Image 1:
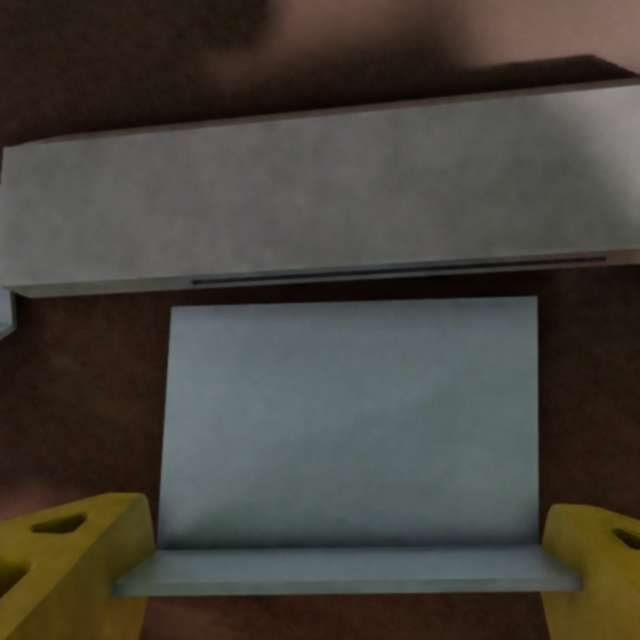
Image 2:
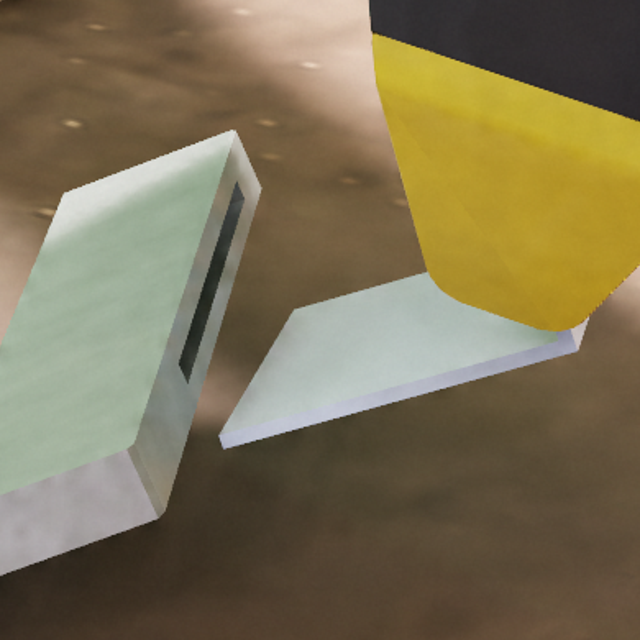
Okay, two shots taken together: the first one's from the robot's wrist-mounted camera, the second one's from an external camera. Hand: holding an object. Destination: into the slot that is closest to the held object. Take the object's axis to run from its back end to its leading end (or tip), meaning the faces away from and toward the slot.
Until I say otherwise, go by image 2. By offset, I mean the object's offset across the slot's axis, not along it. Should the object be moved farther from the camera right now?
Yes
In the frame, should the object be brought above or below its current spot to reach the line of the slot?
Above
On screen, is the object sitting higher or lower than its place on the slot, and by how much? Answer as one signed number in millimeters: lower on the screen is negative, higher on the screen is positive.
-12 mm
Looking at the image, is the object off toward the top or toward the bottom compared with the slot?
It's off toward the bottom of the image.
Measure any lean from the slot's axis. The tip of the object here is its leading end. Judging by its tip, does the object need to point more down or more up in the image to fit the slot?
down
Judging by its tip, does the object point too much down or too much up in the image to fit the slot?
up
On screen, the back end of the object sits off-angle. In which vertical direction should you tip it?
Up
